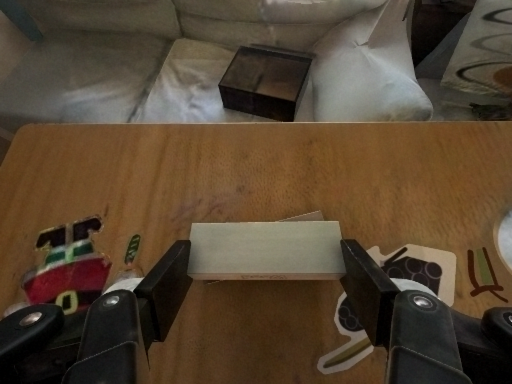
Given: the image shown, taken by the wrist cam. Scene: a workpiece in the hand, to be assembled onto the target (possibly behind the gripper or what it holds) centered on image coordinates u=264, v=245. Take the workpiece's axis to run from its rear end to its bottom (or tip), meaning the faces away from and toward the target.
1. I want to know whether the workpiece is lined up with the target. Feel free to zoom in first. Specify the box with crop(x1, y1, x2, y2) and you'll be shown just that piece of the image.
crop(140, 130, 380, 370)
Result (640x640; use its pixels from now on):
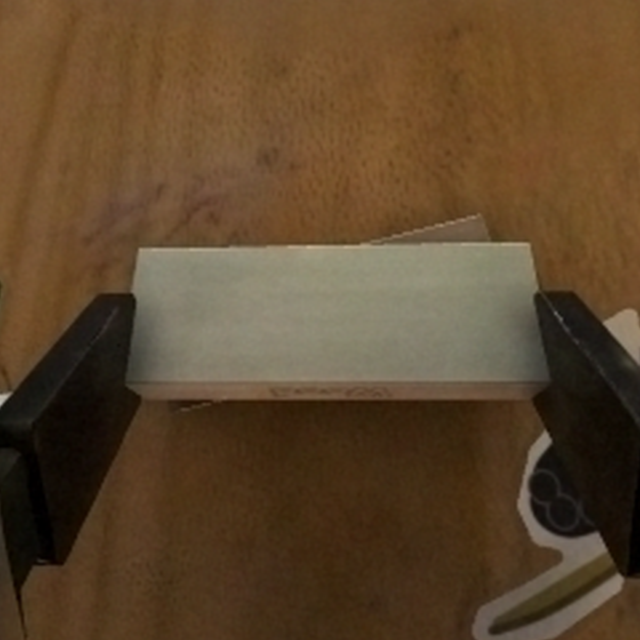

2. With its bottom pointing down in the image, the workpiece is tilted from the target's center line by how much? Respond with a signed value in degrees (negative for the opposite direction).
+12

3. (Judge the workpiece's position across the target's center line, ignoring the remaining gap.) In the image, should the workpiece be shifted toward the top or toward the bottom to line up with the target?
Toward the top

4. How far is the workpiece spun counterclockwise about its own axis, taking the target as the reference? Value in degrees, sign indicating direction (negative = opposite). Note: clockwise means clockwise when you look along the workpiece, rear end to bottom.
-14

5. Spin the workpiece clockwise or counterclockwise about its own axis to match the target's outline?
Counterclockwise
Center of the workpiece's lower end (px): [332, 332]
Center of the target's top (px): [332, 309]
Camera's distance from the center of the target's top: 12.9 cm
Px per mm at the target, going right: 4.7
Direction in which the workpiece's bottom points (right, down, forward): [0.07, 0.52, 0.85]
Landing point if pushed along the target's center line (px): [333, 334]
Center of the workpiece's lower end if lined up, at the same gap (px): [331, 305]
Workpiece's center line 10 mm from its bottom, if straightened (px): [332, 328]
